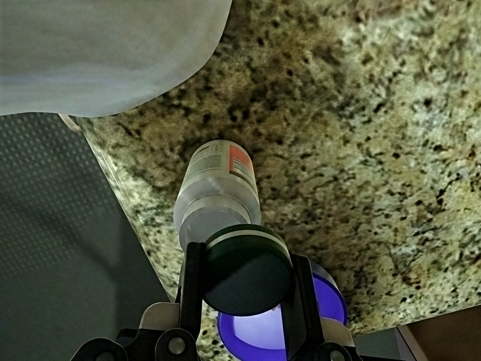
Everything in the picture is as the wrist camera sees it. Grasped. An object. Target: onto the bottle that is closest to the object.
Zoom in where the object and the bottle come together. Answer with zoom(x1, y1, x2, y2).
zoom(160, 130, 370, 340)
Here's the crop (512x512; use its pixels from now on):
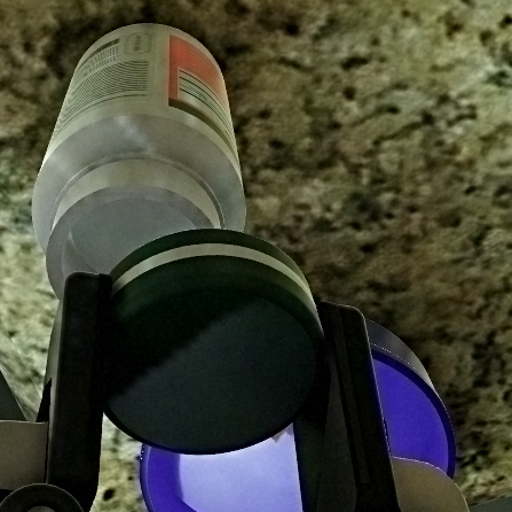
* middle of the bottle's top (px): (135, 263)
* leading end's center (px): (202, 318)
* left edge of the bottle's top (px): (45, 263)
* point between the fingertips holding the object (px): (204, 312)
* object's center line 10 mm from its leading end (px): (207, 358)
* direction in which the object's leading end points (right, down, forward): [-0.08, -0.47, 0.88]
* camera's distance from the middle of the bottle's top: 17.9 cm

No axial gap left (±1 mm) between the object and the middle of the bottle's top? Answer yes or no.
no
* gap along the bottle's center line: 27.5 mm
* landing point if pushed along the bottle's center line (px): (198, 240)

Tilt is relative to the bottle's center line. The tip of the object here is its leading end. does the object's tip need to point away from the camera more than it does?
yes

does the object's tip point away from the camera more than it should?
no

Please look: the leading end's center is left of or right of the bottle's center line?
right

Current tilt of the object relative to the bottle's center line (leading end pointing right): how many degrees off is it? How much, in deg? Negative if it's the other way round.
-3

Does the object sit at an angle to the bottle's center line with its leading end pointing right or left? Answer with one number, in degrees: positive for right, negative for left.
-3

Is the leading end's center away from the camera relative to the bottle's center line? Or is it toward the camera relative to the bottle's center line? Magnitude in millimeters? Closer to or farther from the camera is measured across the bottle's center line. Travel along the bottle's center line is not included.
toward, 5.7 mm

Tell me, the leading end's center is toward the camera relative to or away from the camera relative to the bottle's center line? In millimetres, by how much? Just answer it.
toward, 5.7 mm
